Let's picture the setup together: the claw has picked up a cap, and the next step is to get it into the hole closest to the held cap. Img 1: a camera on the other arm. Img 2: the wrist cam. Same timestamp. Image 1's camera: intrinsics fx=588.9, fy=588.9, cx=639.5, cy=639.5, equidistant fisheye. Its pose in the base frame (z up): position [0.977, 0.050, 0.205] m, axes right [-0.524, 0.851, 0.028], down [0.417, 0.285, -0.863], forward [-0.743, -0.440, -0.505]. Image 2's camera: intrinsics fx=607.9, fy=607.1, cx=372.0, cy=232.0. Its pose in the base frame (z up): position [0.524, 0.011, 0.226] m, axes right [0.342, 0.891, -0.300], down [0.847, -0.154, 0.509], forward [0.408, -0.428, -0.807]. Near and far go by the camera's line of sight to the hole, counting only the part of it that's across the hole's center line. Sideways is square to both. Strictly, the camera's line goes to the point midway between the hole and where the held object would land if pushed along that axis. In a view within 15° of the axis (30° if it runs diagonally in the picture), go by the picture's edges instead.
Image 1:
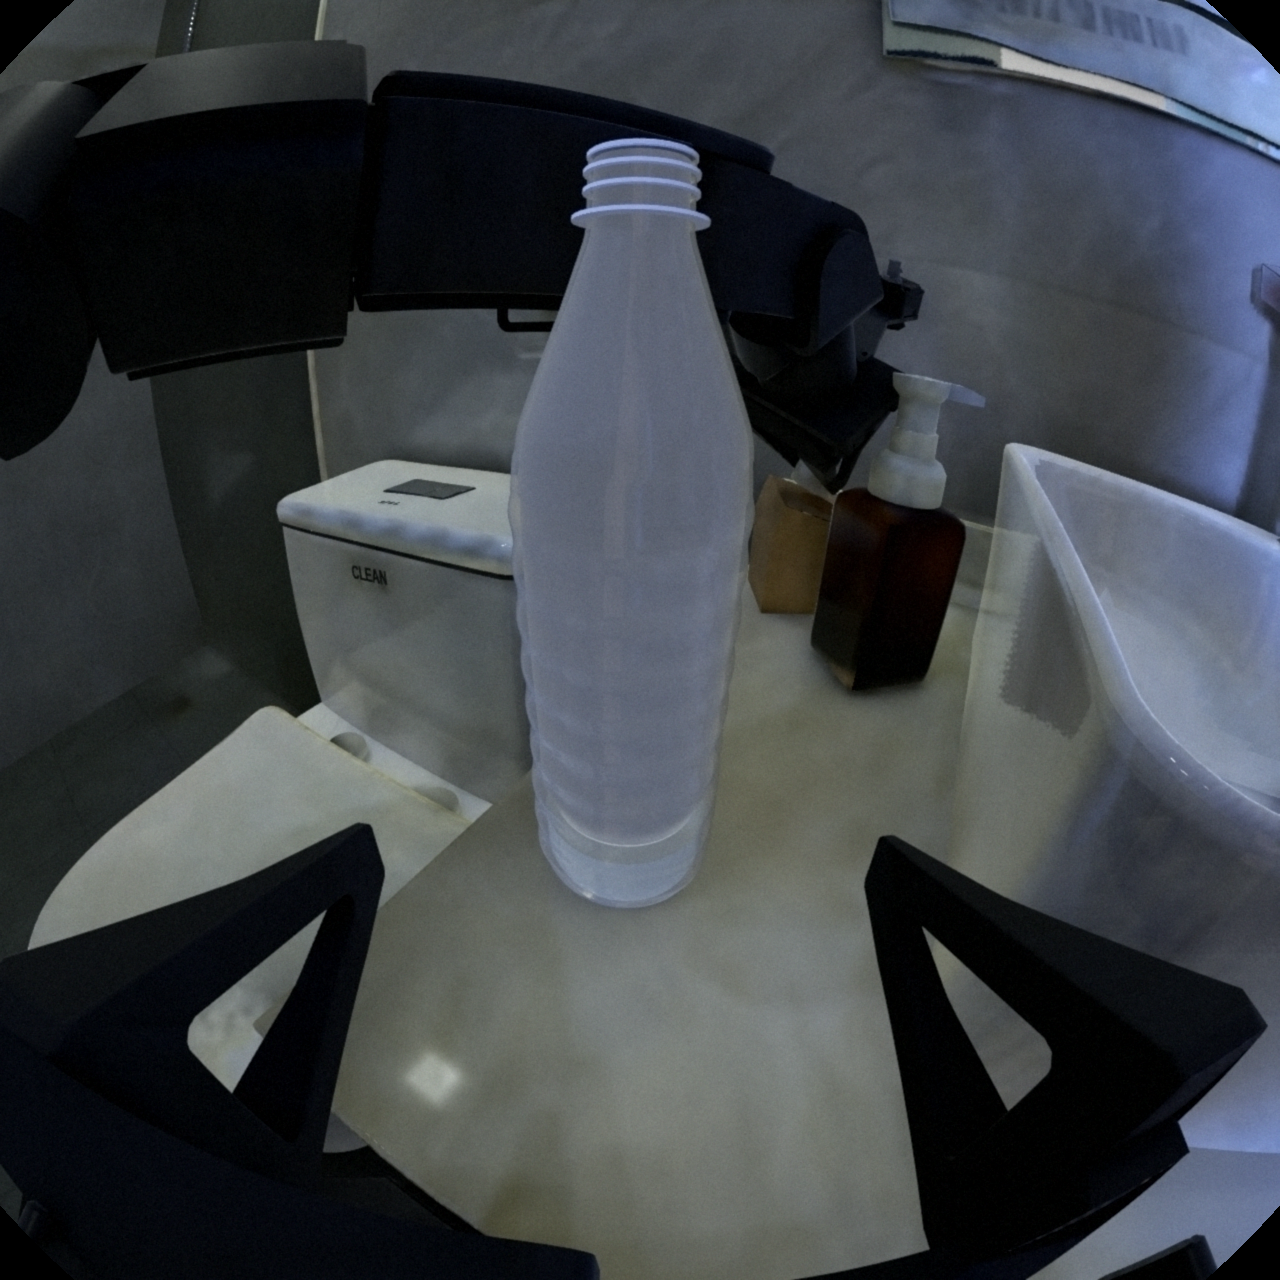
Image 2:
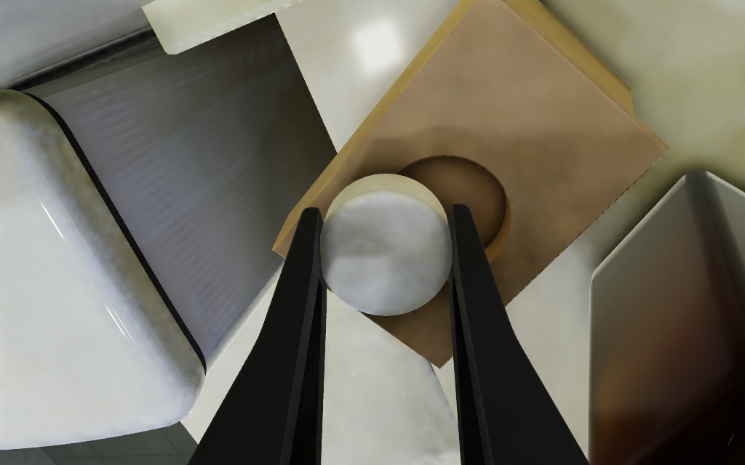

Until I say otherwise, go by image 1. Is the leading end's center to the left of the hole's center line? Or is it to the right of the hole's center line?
left

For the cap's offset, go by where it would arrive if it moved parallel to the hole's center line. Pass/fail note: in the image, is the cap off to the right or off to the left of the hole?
Off to the left

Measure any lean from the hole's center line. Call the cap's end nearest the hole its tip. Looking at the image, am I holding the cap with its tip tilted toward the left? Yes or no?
Yes

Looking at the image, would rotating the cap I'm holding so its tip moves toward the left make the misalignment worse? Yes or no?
Yes

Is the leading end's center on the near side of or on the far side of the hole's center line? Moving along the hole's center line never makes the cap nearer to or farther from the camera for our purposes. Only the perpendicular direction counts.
far side

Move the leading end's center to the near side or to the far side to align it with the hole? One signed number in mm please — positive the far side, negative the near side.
-5.5

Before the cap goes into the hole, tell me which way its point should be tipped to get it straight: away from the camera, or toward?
Away

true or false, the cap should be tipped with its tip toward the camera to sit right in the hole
false

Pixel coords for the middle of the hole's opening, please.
(821, 504)

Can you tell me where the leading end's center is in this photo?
(809, 486)

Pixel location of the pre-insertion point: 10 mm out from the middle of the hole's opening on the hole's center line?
(828, 492)

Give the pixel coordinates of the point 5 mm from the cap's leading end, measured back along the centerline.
(813, 480)

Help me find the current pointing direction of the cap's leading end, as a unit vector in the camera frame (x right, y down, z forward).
[-0.37, 0.77, 0.52]

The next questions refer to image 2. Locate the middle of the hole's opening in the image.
(442, 221)

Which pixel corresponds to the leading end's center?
(386, 234)

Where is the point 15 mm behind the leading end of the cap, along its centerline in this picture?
(385, 256)

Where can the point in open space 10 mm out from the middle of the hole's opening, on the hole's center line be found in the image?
(444, 237)

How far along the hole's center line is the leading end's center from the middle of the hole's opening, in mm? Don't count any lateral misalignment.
6.4 mm

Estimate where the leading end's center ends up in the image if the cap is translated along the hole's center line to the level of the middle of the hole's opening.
(386, 224)

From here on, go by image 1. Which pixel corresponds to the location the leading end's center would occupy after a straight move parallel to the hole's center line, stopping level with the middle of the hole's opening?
(806, 494)
